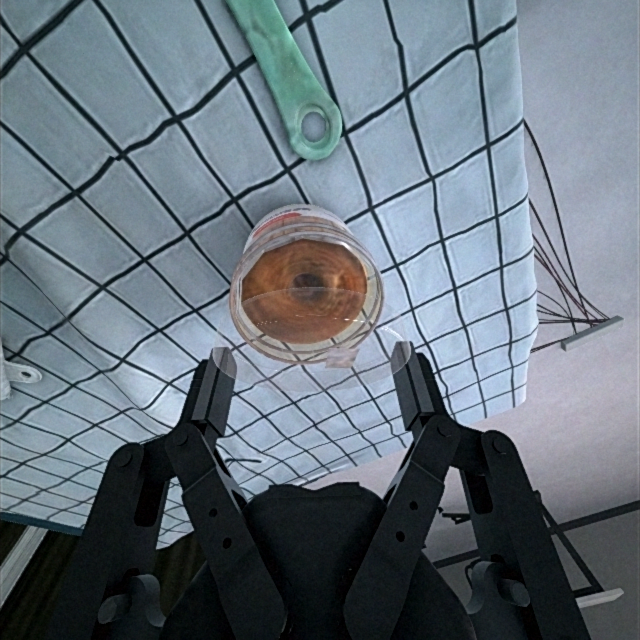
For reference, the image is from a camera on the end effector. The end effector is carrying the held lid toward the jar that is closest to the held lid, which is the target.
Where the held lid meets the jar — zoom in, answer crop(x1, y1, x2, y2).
crop(110, 130, 420, 440)
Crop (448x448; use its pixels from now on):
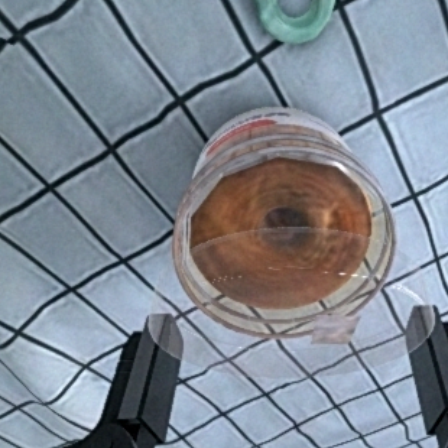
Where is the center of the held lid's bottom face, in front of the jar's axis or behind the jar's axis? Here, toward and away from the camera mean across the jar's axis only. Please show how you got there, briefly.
Leading end at [292, 307], jar at [288, 259]
Gap along the axis ≈ 23.0 mm
Pushed straight on, it lands at [286, 267]
Its miss has a component of 7.8 px away from the viewer
Scale that way ≈ 2.21 px/mm
Offset = 7.8 / 2.21 = 3.5 mm
Answer: Behind
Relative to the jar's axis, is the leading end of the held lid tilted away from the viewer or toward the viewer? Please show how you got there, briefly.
If it were straight, the held lid would be seen about 41° from end-on
It's seen about 64° from end-on
Its back end leans 64 - 41 = 23° away from the viewer, so its leading end points toward the viewer
Answer: Toward
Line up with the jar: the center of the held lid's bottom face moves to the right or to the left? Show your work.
Leading end at [292, 307], jar at [288, 259]
Gap along the axis ≈ 23.0 mm
Pushed straight on, it lands at [286, 267]
Its miss has a component of 3.1 px to the left
Scale that way ≈ 2.67 px/mm
Offset = 3.1 / 2.67 = 1.2 mm
Answer: Right
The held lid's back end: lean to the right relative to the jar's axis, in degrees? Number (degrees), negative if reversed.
-7
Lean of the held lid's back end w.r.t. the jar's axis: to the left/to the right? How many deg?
Left, 7°
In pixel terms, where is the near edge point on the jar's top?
[271, 147]
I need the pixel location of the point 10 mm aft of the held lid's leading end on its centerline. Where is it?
[293, 335]
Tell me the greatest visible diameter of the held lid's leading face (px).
273 px
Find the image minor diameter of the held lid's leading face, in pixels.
124 px
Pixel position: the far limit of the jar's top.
[301, 338]
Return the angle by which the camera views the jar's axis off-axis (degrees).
33°
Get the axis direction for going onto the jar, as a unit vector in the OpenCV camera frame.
[-0.12, -0.58, 0.81]
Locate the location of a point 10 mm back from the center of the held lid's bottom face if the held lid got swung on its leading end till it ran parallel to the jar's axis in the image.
[296, 328]
